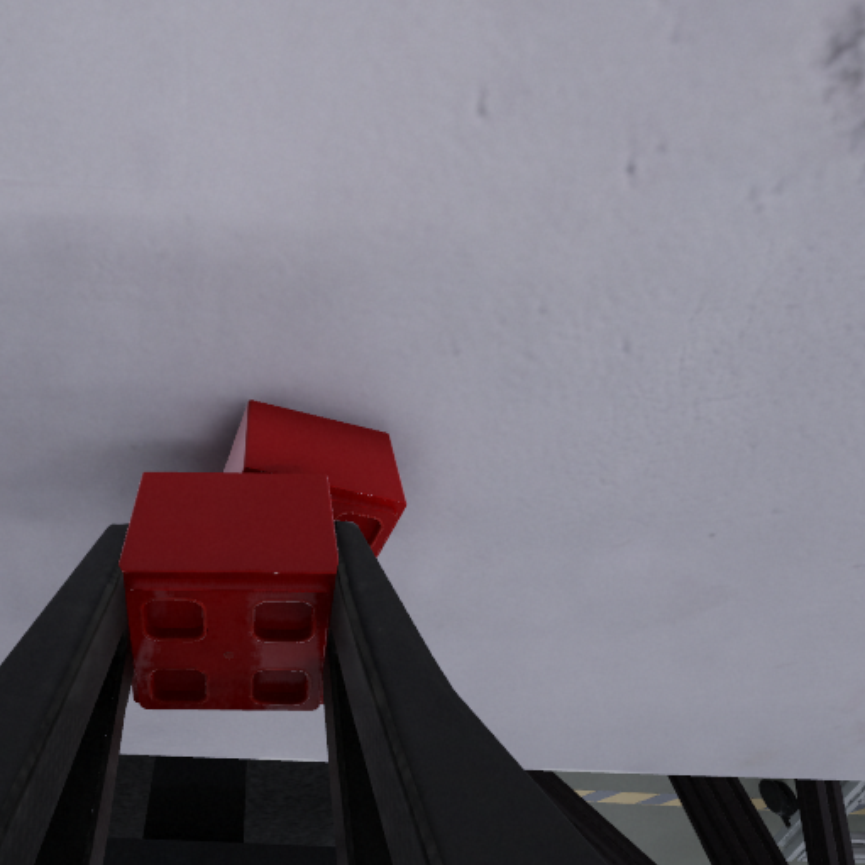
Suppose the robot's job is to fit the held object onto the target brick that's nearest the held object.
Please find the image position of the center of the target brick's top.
x=301, y=550
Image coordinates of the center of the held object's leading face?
x=235, y=538
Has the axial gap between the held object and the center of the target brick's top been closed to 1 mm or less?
No
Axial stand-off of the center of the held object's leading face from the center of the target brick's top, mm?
3.1 mm
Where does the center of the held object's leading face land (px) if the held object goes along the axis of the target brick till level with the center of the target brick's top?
x=236, y=524
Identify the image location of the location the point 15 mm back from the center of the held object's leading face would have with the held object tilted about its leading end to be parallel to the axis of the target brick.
x=229, y=618
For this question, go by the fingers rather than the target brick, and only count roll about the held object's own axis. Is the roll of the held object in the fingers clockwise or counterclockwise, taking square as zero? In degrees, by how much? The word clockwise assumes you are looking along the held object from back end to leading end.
1 degree counterclockwise
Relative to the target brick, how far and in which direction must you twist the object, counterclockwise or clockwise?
Twist it 15° clockwise.
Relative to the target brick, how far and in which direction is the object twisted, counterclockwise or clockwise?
It's twisted 15° counterclockwise.
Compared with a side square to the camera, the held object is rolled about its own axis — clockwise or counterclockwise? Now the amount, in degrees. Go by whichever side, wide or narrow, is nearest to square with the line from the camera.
3 degrees counterclockwise
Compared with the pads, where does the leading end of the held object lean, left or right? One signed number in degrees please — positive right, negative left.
1
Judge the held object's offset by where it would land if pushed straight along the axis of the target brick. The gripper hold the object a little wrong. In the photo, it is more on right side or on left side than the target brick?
Left side
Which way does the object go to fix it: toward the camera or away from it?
Away from the camera, 6.9 mm.
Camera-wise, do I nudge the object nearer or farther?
farther
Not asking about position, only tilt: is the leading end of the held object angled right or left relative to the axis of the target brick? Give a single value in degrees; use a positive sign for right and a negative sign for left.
-1
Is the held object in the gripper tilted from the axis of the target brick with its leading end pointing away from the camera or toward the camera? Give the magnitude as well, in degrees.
1 degree away
